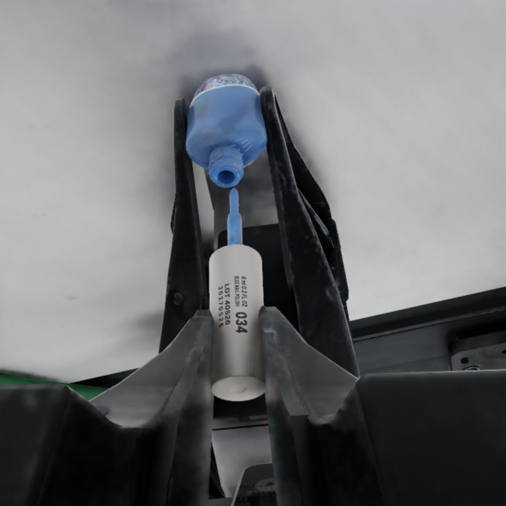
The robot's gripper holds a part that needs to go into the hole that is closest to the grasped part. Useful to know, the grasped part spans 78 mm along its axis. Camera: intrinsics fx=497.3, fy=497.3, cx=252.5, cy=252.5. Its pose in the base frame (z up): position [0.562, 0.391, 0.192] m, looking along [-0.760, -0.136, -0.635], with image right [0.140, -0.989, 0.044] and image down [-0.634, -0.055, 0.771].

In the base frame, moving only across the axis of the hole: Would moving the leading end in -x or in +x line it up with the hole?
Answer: +x
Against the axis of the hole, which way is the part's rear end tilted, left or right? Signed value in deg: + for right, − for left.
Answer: 0
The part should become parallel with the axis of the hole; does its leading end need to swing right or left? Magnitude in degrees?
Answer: 0°
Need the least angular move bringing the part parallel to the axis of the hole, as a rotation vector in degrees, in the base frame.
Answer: [0, -2, 0]
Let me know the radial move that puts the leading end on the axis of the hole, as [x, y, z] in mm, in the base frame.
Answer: [1.6, 2.8, 0.0]
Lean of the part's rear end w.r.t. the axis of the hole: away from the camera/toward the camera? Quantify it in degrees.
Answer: 2° toward
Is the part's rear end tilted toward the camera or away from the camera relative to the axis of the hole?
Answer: Toward
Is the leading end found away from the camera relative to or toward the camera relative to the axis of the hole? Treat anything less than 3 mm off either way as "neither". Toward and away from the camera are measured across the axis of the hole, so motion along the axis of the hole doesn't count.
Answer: neither
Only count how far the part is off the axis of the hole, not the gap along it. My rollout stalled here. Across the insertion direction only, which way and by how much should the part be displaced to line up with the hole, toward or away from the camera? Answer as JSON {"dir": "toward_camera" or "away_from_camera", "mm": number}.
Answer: {"dir": "toward_camera", "mm": 2.0}
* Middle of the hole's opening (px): [226, 177]
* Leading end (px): [233, 189]
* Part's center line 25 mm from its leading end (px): [235, 240]
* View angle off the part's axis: 42°
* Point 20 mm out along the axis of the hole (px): [226, 217]
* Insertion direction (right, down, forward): [-0.04, -0.77, 0.64]
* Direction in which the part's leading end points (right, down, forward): [-0.04, -0.75, 0.66]
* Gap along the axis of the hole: 4.4 mm
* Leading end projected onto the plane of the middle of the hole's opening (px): [233, 181]
